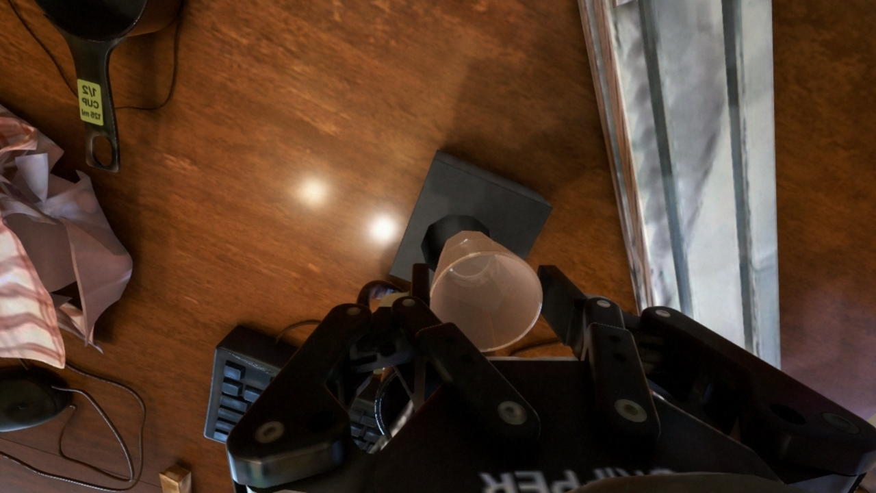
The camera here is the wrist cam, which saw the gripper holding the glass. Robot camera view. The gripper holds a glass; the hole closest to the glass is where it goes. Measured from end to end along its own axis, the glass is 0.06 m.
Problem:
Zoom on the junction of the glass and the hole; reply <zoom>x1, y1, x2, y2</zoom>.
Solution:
<zoom>400, 180, 560, 340</zoom>
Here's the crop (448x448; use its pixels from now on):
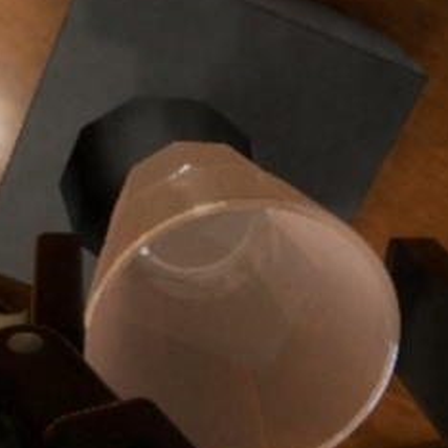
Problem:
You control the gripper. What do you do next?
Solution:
Swing the glass's tail end 6° left, pivoting on its leading end. Shift the glass 0.0066 m left and 0.0022 m to the near side. Then push it straight in.
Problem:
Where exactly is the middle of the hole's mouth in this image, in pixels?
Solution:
[161, 192]
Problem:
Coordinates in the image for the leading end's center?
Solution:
[192, 213]
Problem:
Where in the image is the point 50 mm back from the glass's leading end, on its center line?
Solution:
[231, 320]
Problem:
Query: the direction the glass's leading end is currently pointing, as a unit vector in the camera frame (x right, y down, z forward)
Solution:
[-0.05, -0.35, 0.94]
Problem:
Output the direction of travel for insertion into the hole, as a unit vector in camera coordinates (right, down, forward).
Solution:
[0.04, -0.37, 0.93]
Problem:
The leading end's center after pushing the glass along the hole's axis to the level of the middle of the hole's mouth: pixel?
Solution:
[190, 198]
